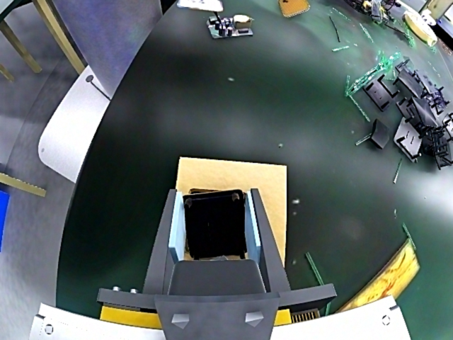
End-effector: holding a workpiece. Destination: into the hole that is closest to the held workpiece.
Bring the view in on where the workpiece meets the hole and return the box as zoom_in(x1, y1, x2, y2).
zoom_in(140, 150, 260, 270)
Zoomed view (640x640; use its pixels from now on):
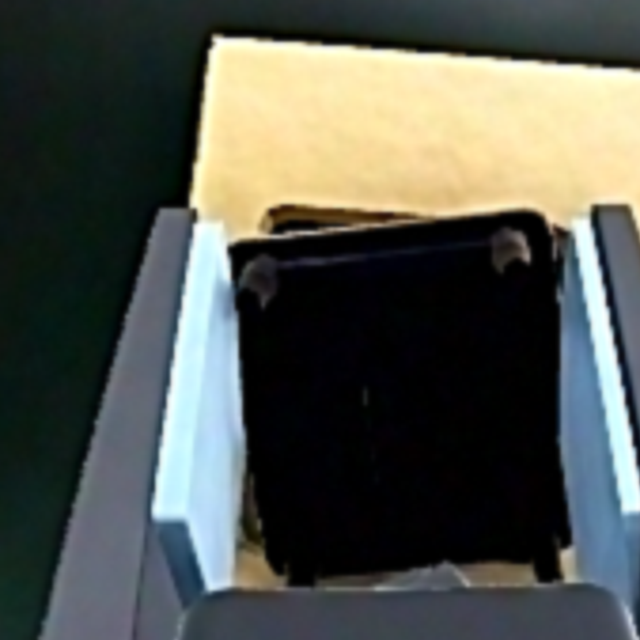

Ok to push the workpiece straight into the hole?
Not yet. Tilt the workpiece's upper end 21° up in the image, pivoting on its lower end. Roll it 11° clockwise, as seen from its upper end. Shift the workpiece 1.8 mm up in the image. Then guide it straight in.

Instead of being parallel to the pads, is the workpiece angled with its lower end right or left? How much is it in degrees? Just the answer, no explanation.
right, 1°

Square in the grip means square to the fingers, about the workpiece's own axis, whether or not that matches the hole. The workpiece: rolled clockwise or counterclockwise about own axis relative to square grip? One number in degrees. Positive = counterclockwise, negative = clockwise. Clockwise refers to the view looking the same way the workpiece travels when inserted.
6

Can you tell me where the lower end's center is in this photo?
(403, 399)

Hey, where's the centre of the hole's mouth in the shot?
(405, 388)

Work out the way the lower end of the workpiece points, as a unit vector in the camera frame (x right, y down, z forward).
[-0.04, -0.07, 1.00]

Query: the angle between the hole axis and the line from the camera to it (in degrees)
3°

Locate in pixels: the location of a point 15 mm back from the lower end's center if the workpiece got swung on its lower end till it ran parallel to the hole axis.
(405, 393)

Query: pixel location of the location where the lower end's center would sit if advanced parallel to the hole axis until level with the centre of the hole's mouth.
(402, 402)
